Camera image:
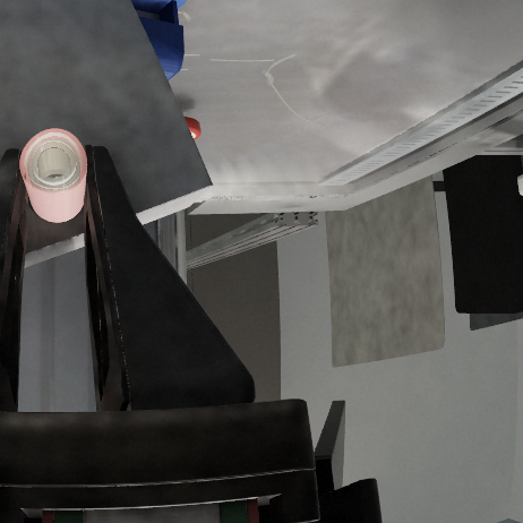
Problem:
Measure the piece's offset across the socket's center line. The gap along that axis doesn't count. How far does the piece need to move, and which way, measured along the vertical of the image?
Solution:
3 mm toward the top
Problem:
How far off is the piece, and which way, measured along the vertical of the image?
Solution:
3 mm toward the bottom
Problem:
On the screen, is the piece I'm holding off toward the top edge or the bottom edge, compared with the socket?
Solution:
bottom
